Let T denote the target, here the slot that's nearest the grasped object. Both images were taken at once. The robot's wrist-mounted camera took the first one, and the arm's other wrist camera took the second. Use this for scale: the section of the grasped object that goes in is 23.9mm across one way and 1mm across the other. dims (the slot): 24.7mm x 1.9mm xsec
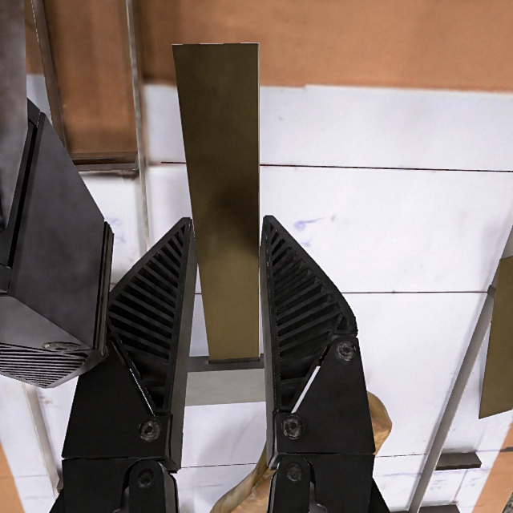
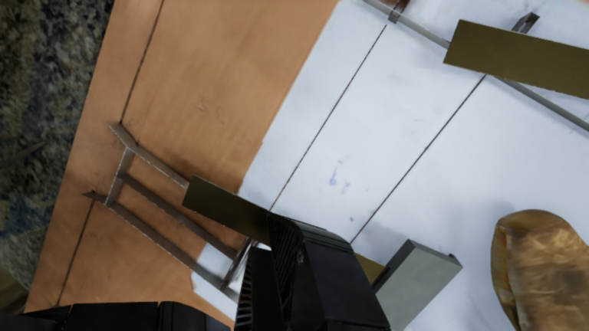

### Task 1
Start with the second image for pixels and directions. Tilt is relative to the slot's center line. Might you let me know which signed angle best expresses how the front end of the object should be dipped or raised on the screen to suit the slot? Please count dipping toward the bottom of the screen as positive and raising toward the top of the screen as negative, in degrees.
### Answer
-6°

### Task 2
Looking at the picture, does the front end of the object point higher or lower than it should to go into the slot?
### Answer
lower

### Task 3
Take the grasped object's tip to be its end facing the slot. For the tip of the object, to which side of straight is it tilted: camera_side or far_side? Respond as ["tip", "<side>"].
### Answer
["tip", "camera_side"]

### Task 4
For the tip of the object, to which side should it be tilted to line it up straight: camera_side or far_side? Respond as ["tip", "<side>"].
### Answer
["tip", "far_side"]

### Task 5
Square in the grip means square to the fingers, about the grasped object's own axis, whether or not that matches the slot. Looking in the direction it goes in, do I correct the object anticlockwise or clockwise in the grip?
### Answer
clockwise

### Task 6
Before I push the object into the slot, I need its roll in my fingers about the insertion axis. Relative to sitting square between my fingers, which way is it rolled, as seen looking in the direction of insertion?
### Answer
Counterclockwise
